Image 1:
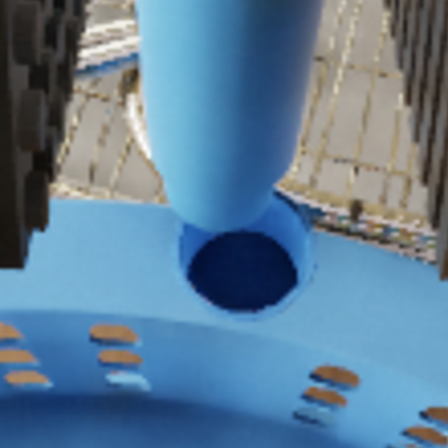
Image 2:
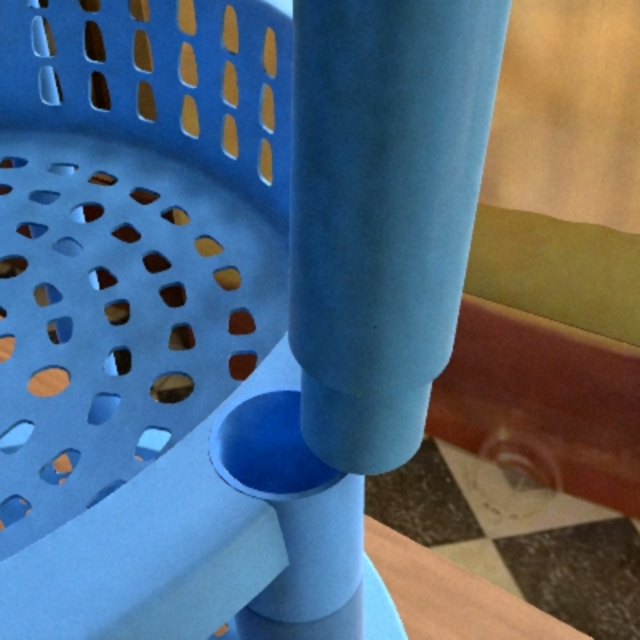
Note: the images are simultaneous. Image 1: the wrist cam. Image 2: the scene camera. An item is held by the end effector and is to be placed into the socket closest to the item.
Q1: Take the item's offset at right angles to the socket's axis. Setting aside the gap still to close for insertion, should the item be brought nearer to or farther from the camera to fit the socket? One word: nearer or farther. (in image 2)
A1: farther

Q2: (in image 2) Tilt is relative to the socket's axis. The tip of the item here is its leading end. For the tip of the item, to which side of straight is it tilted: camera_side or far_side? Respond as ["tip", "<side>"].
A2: ["tip", "far_side"]

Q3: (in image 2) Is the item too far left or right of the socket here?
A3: right

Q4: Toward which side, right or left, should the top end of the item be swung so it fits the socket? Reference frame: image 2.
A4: left

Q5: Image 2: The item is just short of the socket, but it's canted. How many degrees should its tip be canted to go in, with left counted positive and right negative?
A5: -3.9°
